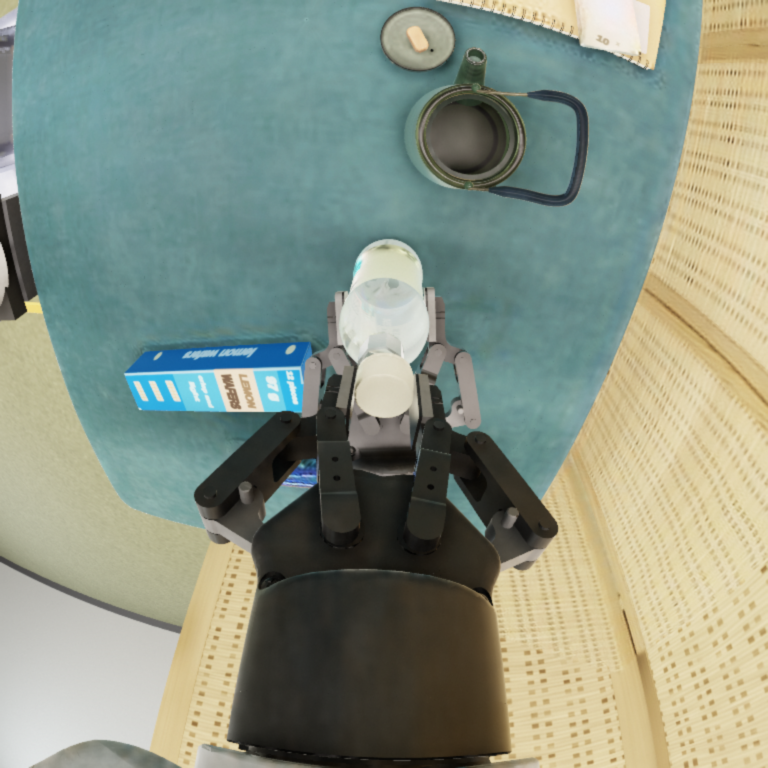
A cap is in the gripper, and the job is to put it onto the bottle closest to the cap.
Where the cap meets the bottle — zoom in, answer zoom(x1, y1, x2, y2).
zoom(310, 330, 410, 430)
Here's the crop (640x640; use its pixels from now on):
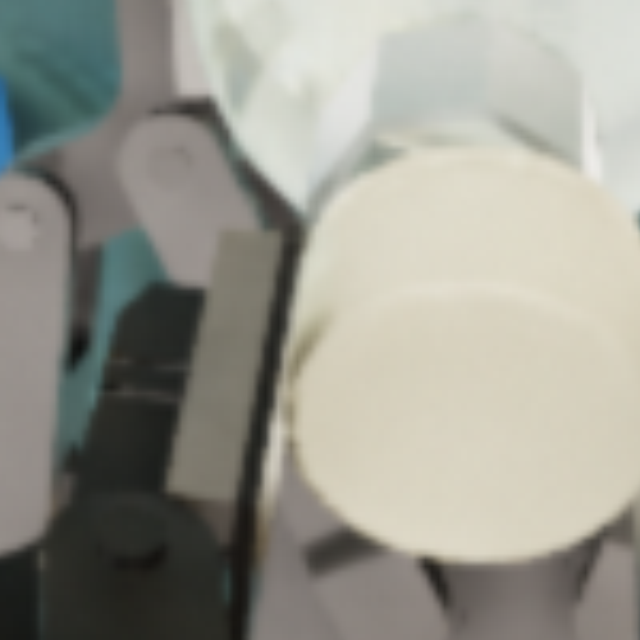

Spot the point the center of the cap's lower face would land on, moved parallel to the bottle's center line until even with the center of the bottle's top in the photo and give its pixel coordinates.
(481, 268)

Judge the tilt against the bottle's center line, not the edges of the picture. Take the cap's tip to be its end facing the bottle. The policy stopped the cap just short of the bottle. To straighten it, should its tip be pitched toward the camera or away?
Its tip should be pitched away from the camera.

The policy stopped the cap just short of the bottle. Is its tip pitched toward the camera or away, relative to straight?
Its tip is pitched toward the camera.

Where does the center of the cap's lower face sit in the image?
(480, 285)

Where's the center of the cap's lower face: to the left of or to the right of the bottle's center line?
right

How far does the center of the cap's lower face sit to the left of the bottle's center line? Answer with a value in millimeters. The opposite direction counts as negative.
-2.5

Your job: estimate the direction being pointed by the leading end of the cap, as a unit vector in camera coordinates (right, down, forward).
[0.04, -0.65, 0.76]

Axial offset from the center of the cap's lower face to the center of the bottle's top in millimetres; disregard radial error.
2.6 mm

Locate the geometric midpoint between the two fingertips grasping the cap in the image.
(472, 392)

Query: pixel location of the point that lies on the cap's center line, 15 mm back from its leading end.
(472, 403)

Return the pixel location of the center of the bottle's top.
(453, 232)

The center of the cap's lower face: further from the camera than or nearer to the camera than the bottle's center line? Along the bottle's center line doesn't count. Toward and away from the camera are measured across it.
further

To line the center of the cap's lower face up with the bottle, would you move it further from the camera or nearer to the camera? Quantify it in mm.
nearer, 3.5 mm
